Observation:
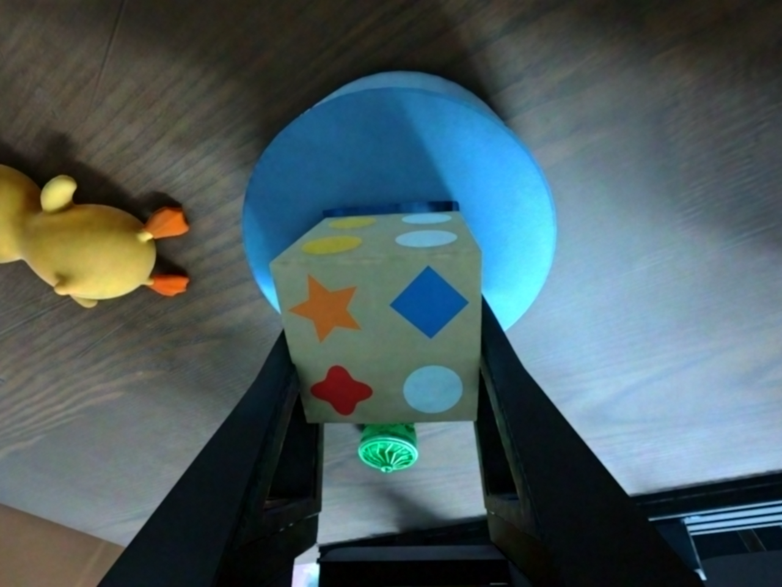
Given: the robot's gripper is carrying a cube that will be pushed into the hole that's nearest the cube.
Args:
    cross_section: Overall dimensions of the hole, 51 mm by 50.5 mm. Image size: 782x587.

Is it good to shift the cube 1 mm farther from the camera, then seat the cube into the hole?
No. That move goes the wrong way. Tilt the cube's tail end 13° farther from the camera, pivoting on its leading end. Shift the cube 1 mm closer to the camera. Then push it straight in.
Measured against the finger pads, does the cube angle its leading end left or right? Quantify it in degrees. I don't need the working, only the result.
right, 2°
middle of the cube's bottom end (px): [394, 277]
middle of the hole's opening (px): [394, 264]
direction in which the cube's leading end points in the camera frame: [0.07, -0.42, 0.91]
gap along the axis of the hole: 8 mm
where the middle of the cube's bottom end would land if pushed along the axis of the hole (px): [395, 266]
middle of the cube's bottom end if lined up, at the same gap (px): [393, 275]
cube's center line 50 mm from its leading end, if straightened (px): [384, 382]
